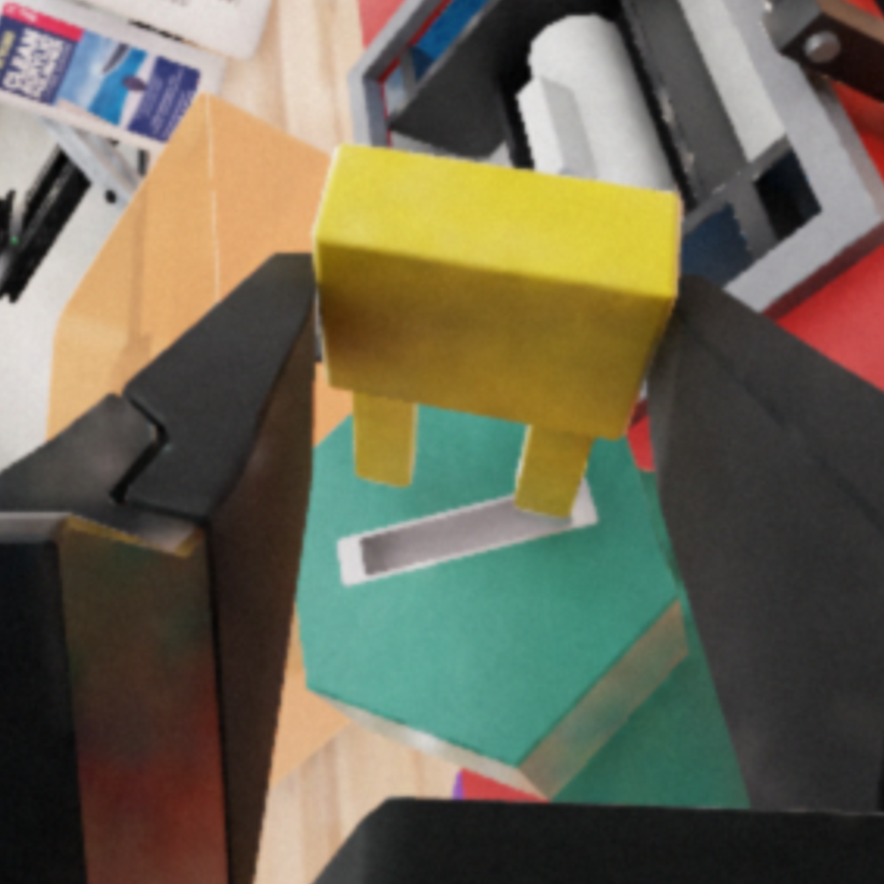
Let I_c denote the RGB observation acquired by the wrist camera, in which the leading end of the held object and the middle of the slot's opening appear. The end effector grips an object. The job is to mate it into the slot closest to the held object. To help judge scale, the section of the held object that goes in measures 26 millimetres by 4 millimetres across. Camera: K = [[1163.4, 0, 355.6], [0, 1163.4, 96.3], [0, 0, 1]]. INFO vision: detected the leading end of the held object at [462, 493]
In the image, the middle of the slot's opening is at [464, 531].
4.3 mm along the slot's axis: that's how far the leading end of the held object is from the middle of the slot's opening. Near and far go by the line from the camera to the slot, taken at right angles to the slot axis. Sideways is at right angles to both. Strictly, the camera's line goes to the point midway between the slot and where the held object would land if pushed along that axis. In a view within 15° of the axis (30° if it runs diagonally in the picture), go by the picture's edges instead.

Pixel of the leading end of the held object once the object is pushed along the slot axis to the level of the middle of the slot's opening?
[468, 504]
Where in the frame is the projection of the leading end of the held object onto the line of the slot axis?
[458, 520]
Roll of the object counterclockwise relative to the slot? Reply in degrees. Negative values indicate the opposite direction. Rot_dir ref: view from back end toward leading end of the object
-21
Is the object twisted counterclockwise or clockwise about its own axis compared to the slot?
clockwise
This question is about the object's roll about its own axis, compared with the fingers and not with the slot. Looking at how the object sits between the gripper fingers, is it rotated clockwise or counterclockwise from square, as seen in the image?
Clockwise
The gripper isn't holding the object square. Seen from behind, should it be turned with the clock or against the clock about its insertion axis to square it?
It should be turned against the clock.
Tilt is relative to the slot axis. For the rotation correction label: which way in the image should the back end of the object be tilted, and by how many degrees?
Left, 13°
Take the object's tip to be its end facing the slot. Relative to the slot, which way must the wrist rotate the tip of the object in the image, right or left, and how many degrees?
Right, 13 degrees
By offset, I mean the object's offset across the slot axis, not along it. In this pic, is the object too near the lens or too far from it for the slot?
Too far
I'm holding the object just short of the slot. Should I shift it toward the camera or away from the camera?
I should shift it toward the camera.
